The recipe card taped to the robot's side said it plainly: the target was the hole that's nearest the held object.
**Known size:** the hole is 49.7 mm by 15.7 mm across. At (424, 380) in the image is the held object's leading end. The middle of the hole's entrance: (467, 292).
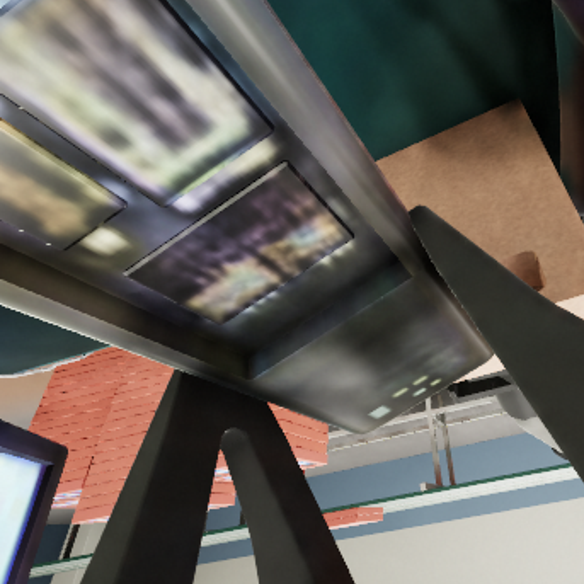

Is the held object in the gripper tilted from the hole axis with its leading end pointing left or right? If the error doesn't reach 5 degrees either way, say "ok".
ok

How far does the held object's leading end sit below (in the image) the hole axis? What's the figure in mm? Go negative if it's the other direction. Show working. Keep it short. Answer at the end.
Leading end at (424, 380), hole at (467, 292)
Gap along the axis ≈ 3.9 mm
Pushed straight in, it lands at (429, 384)
Its miss has a component of 86.3 px down in the image
Scale that way ≈ 2.95 px/mm
Offset = 86.3 / 2.95 = 29.3 mm
So: +29.3

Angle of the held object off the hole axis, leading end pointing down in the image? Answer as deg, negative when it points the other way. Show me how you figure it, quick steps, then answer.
Leading end at (424, 380)
50 mm back along its center line: (312, 295)
If it were straight, that would be at (318, 309)
The difference has a component of 15.8 px up in the image
At about 4.88 px/mm, that's 15.8 / 4.88 = 3.2 mm
Its tail end leans asin(3.2 / 50) = 4° that way, so its leading end points down in the image
So: +4

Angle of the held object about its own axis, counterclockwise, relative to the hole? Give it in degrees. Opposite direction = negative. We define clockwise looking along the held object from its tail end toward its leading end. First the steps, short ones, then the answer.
Across its leading end, its midline runs from (361, 418) to (488, 341)
Matched to the hole, that would run from (359, 400) to (495, 359)
So it's rolled about 16° counterclockwise
So: +16

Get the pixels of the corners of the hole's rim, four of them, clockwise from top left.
(397, 295), (534, 248), (549, 287), (401, 334)
